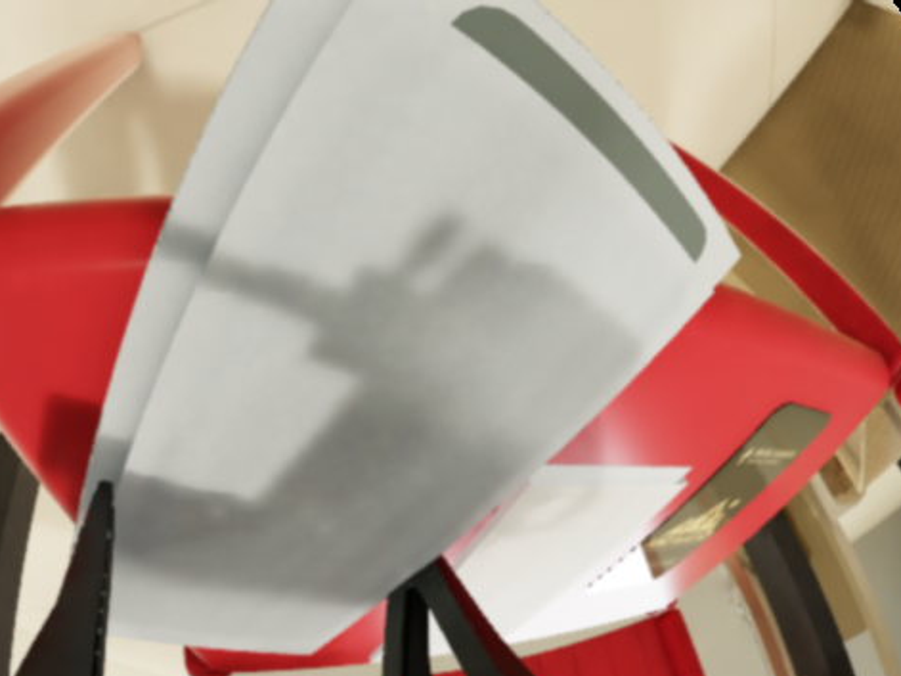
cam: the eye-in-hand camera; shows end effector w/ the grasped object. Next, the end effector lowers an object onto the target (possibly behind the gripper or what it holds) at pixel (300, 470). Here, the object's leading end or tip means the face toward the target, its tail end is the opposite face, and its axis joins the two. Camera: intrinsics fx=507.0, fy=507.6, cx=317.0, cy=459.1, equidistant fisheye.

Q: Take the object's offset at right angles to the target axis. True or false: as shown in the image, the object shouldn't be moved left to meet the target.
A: False
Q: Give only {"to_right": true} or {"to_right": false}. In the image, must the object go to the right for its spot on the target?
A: {"to_right": false}
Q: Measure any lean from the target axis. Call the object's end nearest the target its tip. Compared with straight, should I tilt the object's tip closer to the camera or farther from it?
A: Closer to the camera.
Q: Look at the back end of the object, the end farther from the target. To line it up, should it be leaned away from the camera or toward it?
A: Away
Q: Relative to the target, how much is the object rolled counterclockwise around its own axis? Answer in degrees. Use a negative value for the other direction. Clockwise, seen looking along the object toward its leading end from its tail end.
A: -1
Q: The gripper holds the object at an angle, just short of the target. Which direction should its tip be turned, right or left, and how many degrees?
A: Right, 2 degrees
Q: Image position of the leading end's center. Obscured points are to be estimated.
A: (335, 489)
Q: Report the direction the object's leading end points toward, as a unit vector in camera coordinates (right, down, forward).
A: [-0.15, -0.75, 0.65]
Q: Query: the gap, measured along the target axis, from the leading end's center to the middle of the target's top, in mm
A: 5.2
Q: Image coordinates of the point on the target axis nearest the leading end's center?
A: (303, 491)
